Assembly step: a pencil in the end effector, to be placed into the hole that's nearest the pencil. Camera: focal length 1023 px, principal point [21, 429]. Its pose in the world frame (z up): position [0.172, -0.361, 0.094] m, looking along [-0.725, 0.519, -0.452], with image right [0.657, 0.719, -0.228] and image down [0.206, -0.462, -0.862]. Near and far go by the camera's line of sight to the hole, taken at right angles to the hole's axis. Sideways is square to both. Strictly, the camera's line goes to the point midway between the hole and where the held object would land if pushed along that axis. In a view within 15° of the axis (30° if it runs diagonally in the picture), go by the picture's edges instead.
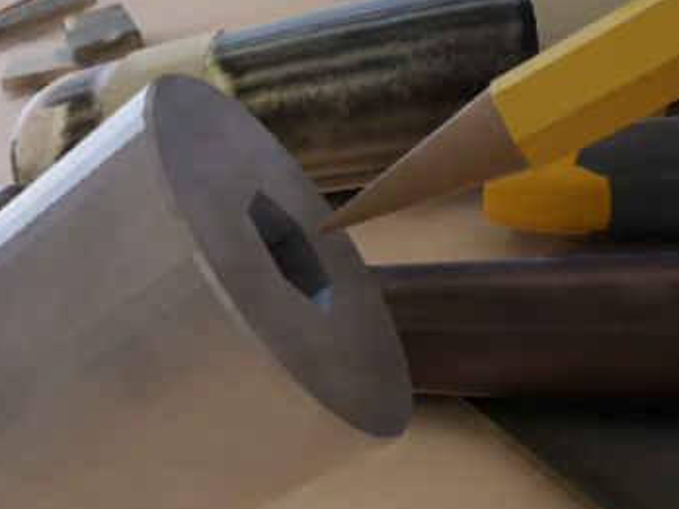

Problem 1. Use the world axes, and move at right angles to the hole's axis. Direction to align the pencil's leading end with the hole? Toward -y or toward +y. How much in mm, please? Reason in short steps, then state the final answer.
Move toward the bottom of the picture ≈ 0.0 mm, along [0.53, 0.01, -0.85]
Move further from the camera ≈ 1.7 mm, along [-0.35, 0.91, -0.21]
y: 0.0 × 0.01 + 1.7 × 0.91 = 1.5 mm
So: +y, 1.5 mm
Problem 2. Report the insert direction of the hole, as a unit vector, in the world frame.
[-0.77, -0.41, -0.49]
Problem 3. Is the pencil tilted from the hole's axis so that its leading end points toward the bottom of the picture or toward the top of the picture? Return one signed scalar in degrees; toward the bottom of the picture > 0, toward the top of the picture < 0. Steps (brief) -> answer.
Leading end at [320, 231]
20 mm back along its center line: [566, 97]
If it were straight, that would be at [554, 76]
The difference has a component of 24.0 px toward the bottom of the picture
At about 13.73 px/mm, that's 24.0 / 13.73 = 1.7 mm
Its tail end leans asin(1.7 / 20) = 5° that way, so its leading end points toward the top of the picture
So: -5
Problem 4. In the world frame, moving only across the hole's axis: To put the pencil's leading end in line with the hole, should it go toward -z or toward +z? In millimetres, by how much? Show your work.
Move toward the bottom of the picture ≈ 0.0 mm, along [0.53, 0.01, -0.85]
Move further from the camera ≈ 1.7 mm, along [-0.35, 0.91, -0.21]
z: 0.0 × -0.85 + 1.7 × -0.21 = -0.4 mm
So: -z, 0.4 mm
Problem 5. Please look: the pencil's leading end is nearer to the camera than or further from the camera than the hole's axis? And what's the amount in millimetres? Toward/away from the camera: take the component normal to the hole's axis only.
nearer, 1.7 mm
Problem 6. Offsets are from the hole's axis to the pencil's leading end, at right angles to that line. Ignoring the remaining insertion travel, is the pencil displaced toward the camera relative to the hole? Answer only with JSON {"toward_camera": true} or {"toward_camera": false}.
{"toward_camera": true}
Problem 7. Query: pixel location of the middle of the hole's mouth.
[291, 249]
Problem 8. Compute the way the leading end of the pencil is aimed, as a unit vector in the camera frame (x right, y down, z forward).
[-0.74, 0.38, 0.56]
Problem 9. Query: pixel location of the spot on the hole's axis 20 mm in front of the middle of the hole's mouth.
[512, 104]
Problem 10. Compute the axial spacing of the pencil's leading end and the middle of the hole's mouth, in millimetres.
3.4 mm
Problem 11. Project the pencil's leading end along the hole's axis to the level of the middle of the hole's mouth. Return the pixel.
[286, 253]
